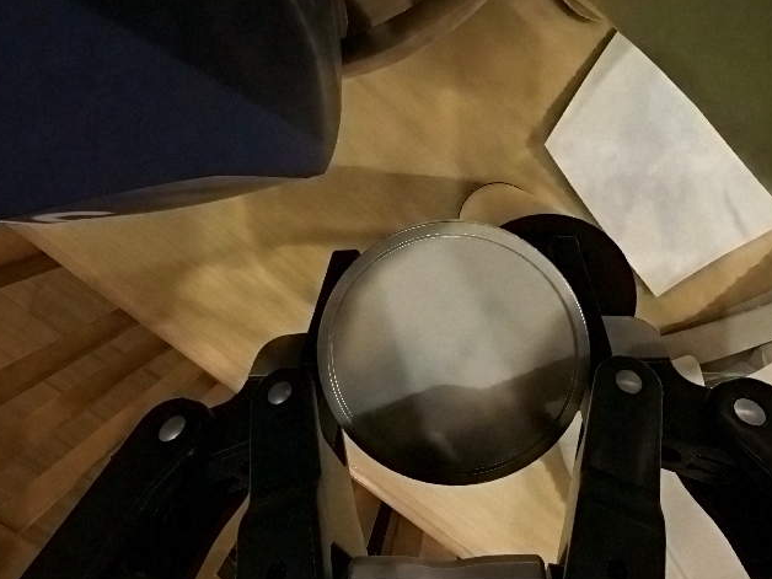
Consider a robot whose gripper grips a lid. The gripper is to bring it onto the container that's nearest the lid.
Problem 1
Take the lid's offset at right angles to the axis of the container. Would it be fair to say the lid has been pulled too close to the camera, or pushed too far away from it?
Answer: pulled
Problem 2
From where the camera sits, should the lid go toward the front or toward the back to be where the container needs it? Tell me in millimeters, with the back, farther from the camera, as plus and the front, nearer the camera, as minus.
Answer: +8.5 mm
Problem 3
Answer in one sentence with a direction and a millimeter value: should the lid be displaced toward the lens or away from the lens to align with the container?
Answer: It should be displaced 8.5 mm away from the lens.
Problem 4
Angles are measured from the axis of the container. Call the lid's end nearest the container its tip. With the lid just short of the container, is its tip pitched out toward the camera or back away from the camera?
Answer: Back away from the camera
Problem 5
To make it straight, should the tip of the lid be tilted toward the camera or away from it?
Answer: The tip should be tilted 4° toward the camera.
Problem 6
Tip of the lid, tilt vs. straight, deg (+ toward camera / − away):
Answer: -4°
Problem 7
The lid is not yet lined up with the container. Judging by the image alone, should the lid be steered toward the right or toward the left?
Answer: Toward the right
